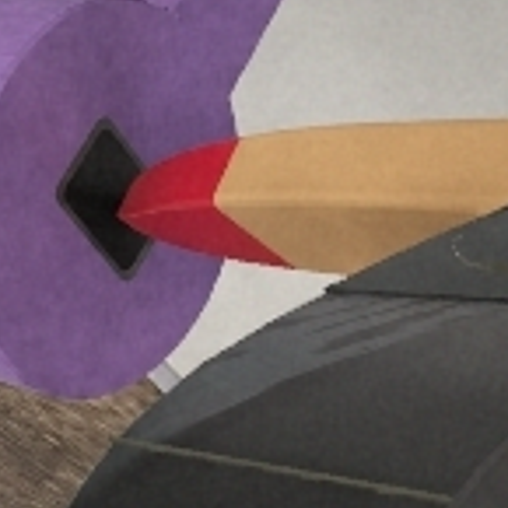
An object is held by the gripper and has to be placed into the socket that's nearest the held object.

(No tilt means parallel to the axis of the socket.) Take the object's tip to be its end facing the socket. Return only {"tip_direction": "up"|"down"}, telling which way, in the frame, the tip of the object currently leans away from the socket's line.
{"tip_direction": "down"}
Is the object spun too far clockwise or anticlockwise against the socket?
anticlockwise
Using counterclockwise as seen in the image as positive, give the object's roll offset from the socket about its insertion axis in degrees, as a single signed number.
6
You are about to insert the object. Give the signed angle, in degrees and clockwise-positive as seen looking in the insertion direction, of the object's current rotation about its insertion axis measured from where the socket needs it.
-6°
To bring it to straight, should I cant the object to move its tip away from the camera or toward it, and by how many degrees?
Tip toward the camera, 16°
